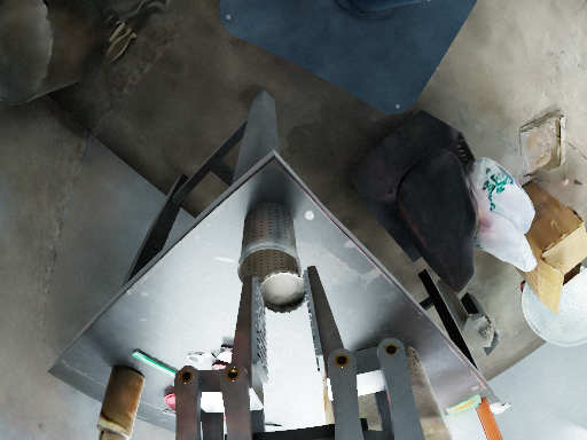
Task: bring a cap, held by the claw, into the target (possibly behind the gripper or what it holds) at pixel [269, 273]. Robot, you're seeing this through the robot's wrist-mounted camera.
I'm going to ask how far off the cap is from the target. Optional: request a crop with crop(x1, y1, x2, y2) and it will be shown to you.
crop(190, 180, 360, 350)
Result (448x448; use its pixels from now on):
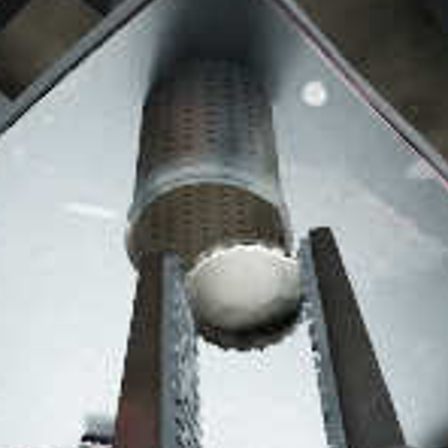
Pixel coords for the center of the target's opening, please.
[208, 246]
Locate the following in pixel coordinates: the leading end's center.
[244, 283]
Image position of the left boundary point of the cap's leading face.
[185, 285]
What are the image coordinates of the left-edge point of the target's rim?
[126, 248]
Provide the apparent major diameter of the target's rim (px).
164
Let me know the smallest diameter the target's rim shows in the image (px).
119
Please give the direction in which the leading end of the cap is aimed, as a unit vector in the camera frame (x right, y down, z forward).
[-0.07, -0.42, 0.90]
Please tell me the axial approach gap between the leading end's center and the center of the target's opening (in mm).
10.8
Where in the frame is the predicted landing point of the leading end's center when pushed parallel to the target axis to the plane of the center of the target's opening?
[242, 249]
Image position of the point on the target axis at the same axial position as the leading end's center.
[209, 280]
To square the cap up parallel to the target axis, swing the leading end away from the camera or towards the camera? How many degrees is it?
8° towards
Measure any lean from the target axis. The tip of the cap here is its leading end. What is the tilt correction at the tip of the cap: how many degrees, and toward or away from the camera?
8° toward the camera
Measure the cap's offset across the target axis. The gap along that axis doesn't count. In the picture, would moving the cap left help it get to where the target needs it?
Yes
